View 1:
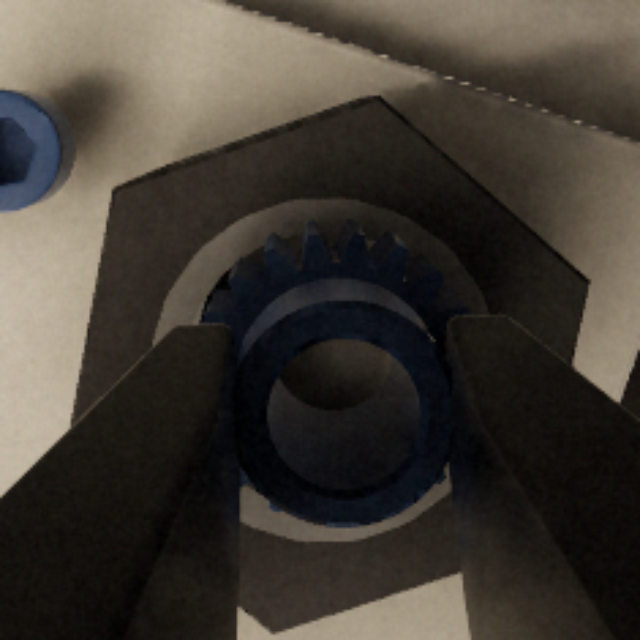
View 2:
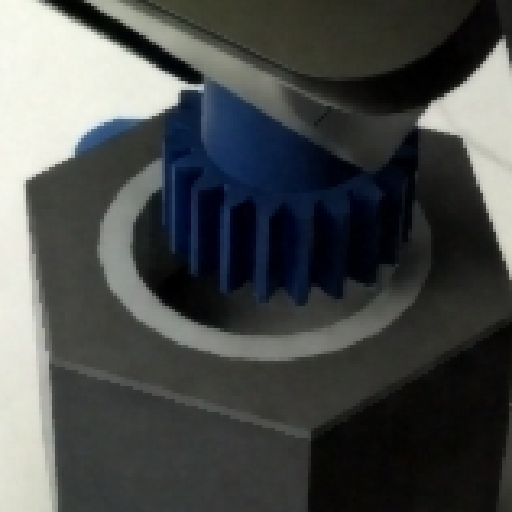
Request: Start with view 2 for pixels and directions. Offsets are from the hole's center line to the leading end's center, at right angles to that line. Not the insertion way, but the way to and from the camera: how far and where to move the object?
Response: 1.4 mm closer to the camera
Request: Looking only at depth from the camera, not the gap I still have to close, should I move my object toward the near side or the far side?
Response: Toward the near side.
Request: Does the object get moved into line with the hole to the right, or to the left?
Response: left
